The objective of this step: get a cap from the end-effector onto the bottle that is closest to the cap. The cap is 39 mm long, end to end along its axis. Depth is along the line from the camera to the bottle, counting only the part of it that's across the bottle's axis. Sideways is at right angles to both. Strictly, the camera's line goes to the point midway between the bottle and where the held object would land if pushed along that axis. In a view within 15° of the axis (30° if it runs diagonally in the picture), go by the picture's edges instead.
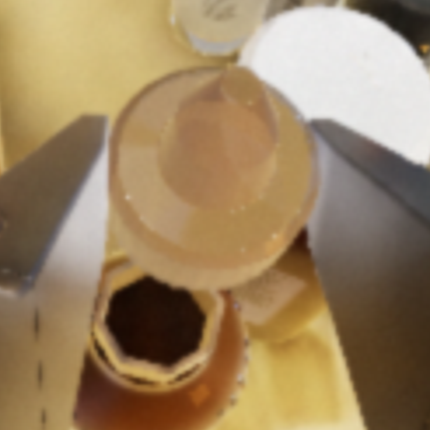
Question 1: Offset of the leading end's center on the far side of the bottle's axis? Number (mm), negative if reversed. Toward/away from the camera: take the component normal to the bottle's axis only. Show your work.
Leading end at [202, 196], bottle at [160, 311]
Gap along the axis ≈ 31.0 mm
Pushed straight on, it lands at [179, 255]
Its miss has a component of 58.4 px away from the camera
Scale that way ≈ 4.93 px/mm
Offset = 58.4 / 4.93 = 11.8 mm
Final answer: 11.8

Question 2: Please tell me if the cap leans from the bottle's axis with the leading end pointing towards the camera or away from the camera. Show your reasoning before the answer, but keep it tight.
If it were straight, the cap would be seen about 24° from end-on
It's seen about 19° from end-on
Its back end leans 24 - 19 = 5° towards the camera, so its leading end points away from the camera
Final answer: Away

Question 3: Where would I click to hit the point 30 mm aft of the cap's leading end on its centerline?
[230, 118]

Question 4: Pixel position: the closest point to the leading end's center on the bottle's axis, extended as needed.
[180, 265]

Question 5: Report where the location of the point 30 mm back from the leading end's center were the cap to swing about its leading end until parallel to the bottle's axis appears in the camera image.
[238, 102]
